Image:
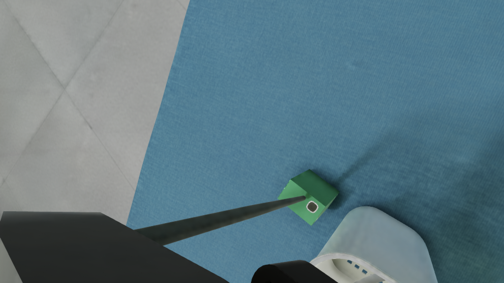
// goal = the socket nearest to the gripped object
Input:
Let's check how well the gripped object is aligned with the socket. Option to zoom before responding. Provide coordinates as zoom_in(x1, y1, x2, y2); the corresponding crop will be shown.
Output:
zoom_in(270, 140, 370, 240)
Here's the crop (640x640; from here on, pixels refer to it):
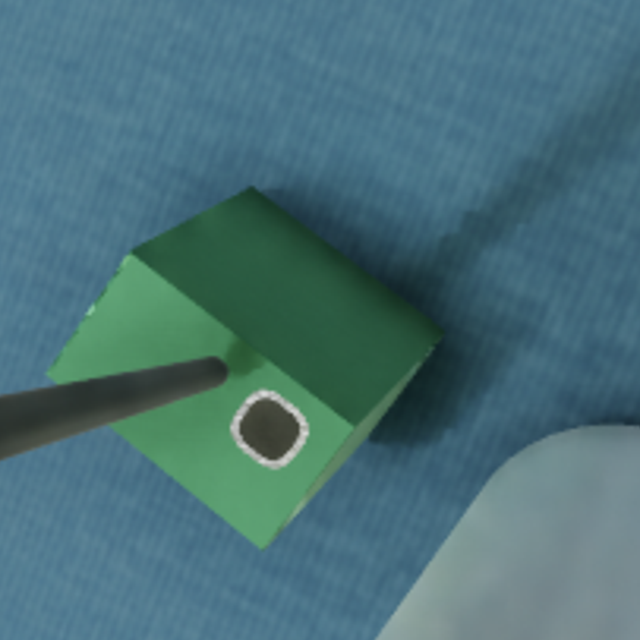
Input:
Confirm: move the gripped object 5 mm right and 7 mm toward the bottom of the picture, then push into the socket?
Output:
No. Swing the gripped object's back end 3° right and 7° toward the bottom of the picture, pivoting on its leading end. Then make that move, and push it straight in.
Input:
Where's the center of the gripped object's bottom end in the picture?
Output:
(216, 371)
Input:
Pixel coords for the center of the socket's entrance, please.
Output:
(269, 429)
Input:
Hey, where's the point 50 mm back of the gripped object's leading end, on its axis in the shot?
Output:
(30, 419)
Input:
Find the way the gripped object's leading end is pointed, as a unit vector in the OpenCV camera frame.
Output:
[0.47, 0.06, 0.88]
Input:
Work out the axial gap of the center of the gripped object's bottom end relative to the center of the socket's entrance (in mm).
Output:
5 mm
